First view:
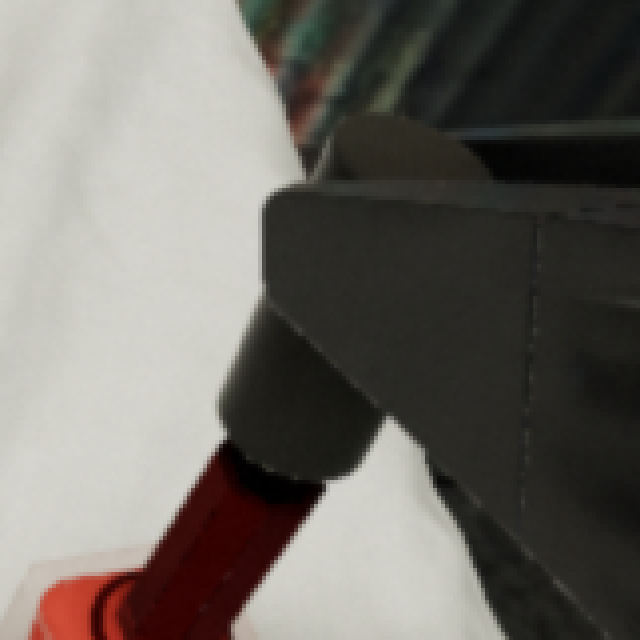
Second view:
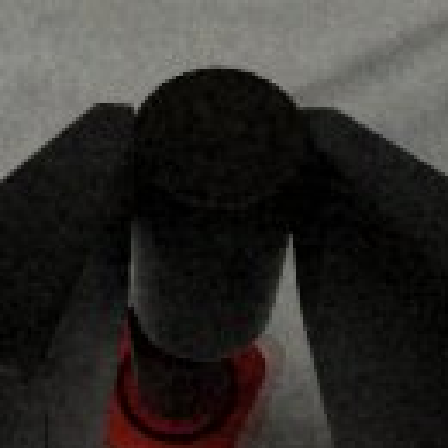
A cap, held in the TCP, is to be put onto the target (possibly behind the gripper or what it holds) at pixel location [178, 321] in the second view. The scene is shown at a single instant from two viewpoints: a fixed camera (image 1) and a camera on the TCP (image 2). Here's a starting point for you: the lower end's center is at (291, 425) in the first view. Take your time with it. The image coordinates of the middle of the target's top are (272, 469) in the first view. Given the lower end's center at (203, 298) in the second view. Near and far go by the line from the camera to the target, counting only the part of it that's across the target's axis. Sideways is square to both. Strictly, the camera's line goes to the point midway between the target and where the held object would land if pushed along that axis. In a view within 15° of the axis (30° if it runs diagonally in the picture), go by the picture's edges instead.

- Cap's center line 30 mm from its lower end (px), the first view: (399, 200)
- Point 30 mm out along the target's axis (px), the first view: (402, 275)
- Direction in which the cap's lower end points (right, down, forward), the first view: [-0.36, 0.60, 0.71]
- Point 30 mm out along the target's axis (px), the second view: (179, 225)
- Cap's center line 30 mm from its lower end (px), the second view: (218, 160)
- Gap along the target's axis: 4 mm
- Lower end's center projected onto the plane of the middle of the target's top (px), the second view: (203, 308)
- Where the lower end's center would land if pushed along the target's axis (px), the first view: (277, 446)

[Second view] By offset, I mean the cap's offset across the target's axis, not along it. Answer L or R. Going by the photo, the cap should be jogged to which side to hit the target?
L

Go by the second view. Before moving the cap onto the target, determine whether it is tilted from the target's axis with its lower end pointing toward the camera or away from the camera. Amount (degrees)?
Toward, 7°

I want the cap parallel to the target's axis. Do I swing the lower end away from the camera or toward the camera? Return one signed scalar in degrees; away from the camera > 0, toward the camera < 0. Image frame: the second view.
7

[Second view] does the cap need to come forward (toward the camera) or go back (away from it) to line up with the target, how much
forward, 2 mm

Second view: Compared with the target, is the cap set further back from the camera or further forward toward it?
Further back

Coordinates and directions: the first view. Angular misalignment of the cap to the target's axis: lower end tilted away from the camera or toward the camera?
Toward
